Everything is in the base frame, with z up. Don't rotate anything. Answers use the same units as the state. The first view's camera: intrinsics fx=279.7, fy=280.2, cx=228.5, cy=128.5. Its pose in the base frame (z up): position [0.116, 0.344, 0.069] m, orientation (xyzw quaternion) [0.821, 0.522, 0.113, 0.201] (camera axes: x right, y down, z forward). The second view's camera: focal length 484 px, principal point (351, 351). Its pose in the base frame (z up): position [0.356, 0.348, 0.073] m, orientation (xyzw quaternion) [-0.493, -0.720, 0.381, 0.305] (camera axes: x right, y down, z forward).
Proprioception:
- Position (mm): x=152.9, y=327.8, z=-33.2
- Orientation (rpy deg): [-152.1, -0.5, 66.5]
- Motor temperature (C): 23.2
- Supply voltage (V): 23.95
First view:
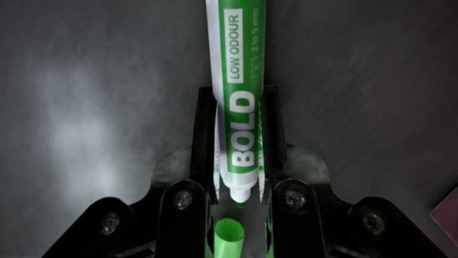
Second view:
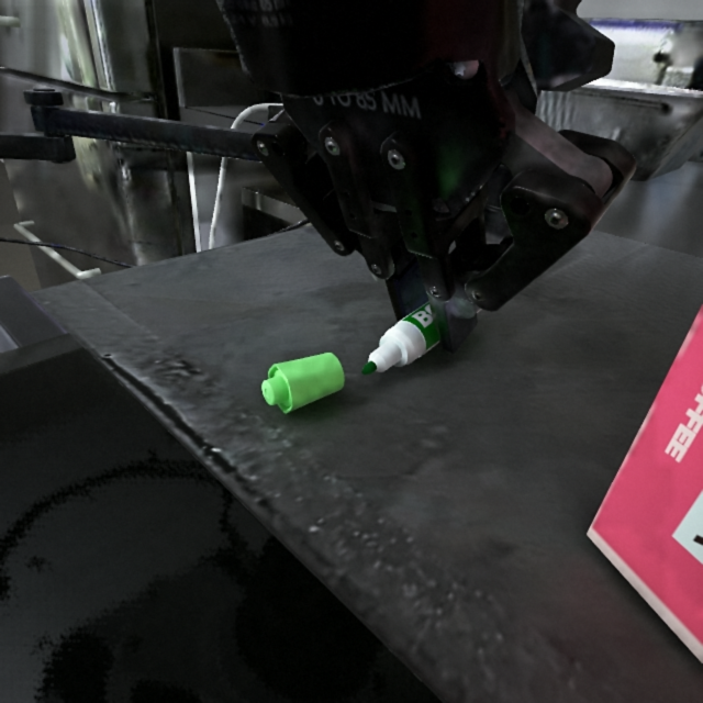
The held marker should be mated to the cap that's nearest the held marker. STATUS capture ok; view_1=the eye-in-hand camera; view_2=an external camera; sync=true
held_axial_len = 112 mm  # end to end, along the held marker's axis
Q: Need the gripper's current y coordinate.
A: 327.8

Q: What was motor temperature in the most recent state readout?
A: 23.2 C
